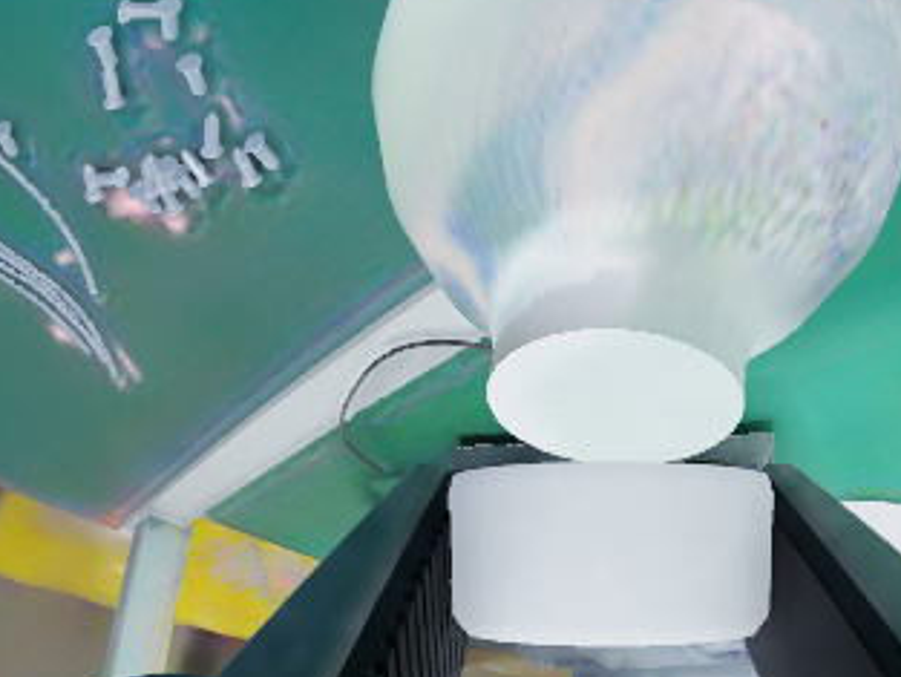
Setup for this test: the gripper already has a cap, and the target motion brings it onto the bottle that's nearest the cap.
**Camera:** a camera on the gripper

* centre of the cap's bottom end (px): [610, 478]
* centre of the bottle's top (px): [614, 405]
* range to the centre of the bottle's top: 10.2 cm
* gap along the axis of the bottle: 0.010 m
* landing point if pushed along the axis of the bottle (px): [615, 404]
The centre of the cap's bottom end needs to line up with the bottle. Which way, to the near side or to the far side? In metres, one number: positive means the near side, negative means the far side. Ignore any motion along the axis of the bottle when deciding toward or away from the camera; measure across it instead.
0.000
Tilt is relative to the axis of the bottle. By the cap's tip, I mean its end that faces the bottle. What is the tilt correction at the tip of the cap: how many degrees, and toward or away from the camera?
21.7° away from the camera
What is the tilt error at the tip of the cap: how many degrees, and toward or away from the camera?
21.7° toward the camera
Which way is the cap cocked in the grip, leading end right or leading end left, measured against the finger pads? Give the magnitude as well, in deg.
0.1° right
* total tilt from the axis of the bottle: 22.0°
